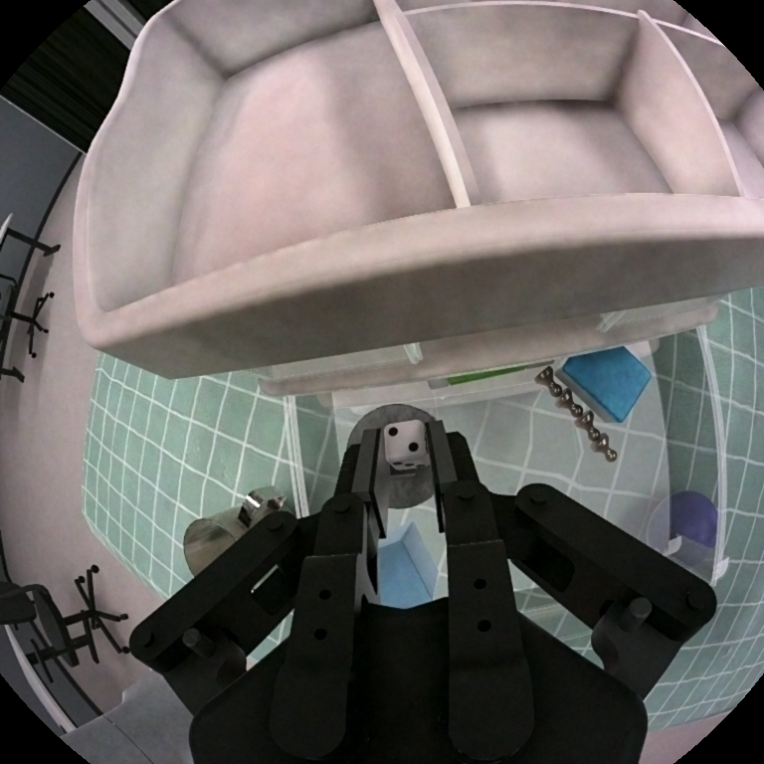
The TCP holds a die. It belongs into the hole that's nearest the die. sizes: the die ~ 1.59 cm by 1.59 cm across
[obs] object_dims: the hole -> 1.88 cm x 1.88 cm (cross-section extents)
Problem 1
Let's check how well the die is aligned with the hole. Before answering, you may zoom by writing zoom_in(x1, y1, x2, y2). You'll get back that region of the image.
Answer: zoom_in(350, 390, 480, 520)
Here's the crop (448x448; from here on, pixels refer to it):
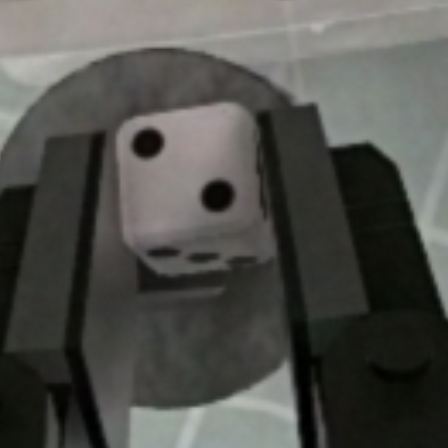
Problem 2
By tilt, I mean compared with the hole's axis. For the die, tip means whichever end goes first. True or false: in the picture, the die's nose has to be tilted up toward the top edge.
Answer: True
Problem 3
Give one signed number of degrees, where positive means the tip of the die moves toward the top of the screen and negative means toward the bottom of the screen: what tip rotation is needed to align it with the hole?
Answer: 21
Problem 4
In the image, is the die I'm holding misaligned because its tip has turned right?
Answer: Yes
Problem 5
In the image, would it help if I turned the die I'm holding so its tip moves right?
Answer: No
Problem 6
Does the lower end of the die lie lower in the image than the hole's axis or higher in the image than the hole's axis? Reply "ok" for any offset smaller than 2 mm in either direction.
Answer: higher
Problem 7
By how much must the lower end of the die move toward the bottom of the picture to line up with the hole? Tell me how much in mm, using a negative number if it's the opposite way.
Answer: 3
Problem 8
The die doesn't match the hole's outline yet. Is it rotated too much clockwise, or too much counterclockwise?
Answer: It's rotated too much counterclockwise.
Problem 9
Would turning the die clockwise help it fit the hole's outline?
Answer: Yes.
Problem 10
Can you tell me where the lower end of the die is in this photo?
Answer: (213, 212)
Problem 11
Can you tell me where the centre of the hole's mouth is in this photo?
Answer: (157, 231)
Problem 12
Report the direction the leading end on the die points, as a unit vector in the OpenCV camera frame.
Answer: [0.30, 0.48, 0.82]
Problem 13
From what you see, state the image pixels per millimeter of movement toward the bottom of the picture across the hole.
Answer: 7.4
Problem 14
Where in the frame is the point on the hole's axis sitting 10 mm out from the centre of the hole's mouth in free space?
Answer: (141, 238)
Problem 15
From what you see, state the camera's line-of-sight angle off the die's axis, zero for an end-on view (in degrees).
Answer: 22
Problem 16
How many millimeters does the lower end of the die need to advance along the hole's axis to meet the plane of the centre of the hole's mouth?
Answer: Can't tell exactly from nearly end-on: about 7 to 23 mm. A look from the side would settle it.
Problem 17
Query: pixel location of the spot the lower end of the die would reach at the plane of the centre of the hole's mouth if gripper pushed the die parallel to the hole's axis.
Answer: (227, 206)
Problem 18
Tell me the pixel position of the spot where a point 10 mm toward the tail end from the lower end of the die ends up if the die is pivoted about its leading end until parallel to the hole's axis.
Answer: (199, 218)
